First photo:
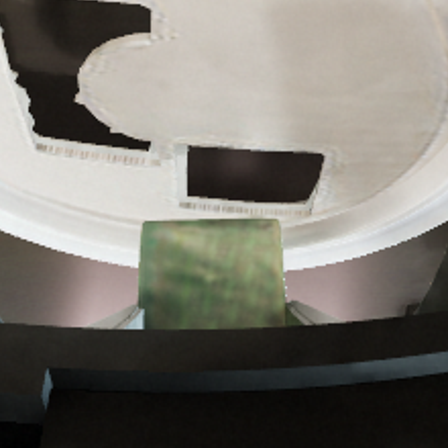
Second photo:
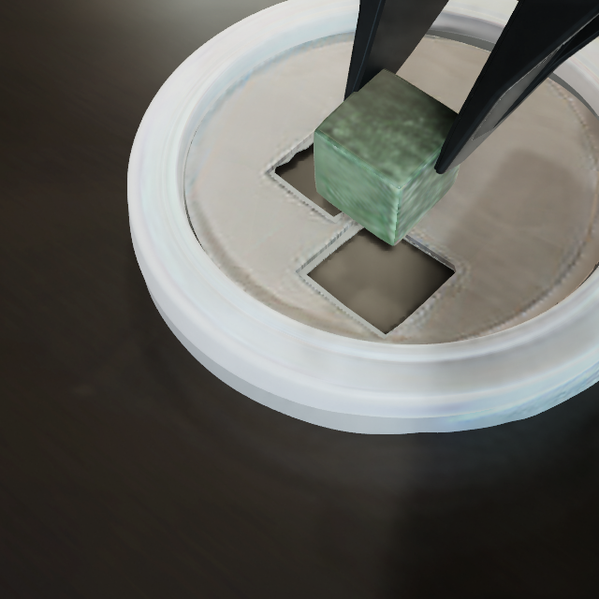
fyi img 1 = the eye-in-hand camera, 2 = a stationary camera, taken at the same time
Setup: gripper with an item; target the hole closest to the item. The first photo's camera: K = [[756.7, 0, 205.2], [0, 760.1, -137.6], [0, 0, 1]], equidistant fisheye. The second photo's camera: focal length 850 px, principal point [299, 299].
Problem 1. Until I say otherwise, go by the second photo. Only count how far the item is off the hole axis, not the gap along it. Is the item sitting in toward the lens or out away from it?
out

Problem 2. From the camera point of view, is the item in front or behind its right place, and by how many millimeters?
Behind, 14 mm

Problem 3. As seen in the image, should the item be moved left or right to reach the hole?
Left

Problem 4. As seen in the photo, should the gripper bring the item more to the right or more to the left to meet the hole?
It should bring it more to the left.

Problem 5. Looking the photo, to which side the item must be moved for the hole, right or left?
Left

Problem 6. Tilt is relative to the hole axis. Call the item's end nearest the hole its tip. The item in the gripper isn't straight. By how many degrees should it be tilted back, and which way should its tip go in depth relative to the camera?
8°, tip toward the camera

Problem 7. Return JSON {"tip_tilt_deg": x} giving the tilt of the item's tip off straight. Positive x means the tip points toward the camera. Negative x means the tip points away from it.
{"tip_tilt_deg": -8}

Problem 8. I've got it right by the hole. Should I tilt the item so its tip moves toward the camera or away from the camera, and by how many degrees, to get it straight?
Tip toward the camera, 8°
